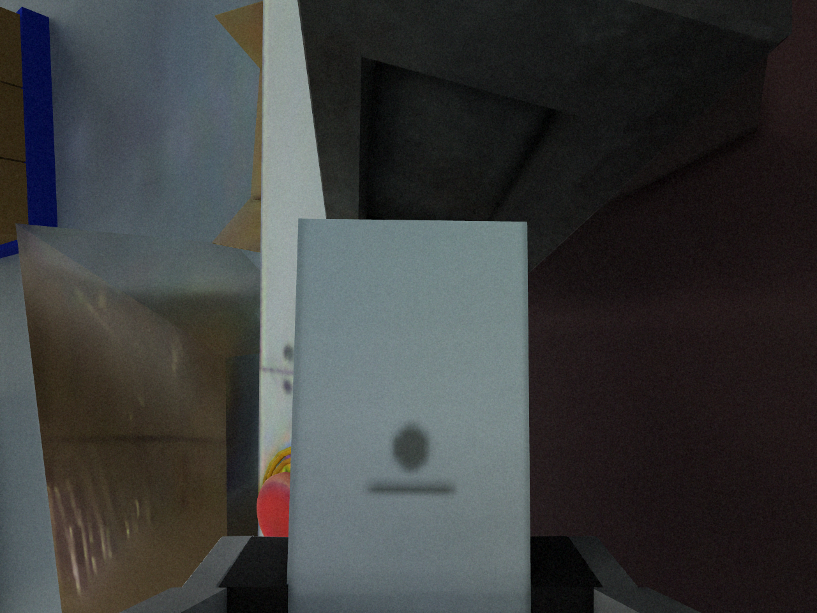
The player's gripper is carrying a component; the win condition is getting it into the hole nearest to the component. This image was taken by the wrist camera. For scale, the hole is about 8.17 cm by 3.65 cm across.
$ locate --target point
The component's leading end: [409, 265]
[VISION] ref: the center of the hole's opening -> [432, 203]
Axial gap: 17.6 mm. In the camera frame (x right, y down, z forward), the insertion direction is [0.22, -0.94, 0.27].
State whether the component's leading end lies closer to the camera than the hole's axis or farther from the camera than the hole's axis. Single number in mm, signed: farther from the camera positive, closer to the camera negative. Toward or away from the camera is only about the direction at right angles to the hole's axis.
-1.8
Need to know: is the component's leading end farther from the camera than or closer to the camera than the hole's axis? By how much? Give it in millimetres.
closer, 1.8 mm
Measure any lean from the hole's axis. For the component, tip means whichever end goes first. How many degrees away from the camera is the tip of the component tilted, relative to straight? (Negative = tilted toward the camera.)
-11°
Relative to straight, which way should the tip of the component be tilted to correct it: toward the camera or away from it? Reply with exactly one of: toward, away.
away
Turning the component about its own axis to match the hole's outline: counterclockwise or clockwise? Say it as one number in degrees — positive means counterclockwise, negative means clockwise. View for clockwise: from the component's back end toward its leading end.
-5
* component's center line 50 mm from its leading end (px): [407, 489]
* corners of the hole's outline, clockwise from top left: [361, 56], [579, 116], [466, 275], [357, 247]
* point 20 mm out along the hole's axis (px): [414, 279]
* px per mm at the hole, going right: 4.1
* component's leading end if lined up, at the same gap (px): [416, 269]
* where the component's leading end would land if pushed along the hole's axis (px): [426, 198]
